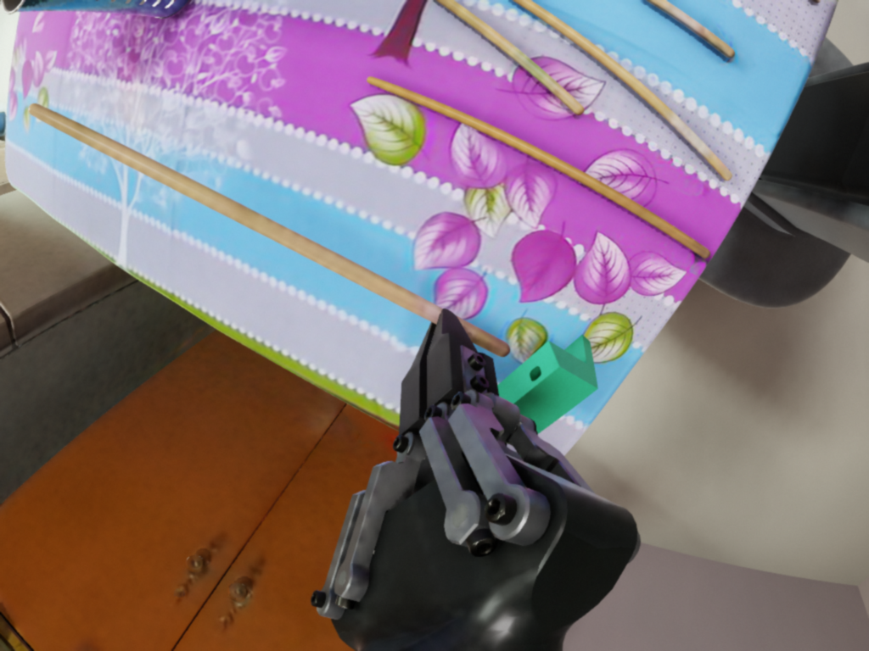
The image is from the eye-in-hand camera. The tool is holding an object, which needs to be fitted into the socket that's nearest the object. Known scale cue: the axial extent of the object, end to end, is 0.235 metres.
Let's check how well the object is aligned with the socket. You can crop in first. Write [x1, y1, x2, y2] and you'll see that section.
[430, 290, 600, 460]
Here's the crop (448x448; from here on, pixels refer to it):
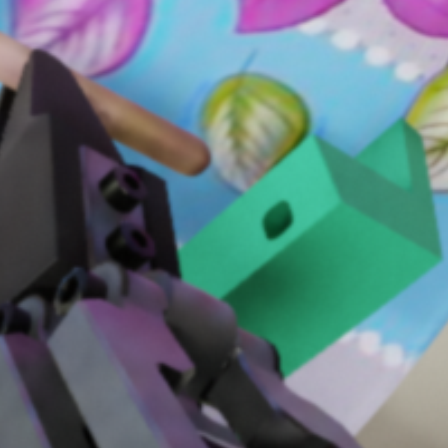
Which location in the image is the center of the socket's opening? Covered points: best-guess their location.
(277, 220)
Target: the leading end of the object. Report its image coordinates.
(204, 163)
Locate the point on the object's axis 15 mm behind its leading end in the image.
(141, 130)
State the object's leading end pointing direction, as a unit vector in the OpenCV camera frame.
[0.80, 0.41, 0.44]
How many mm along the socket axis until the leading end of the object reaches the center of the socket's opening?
30.8 mm
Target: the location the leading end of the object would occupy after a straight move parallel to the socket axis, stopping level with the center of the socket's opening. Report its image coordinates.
(314, 222)
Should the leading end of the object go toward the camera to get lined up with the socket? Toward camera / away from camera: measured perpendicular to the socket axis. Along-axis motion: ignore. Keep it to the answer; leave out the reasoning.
no
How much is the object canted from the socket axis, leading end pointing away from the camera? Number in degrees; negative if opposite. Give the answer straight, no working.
-1
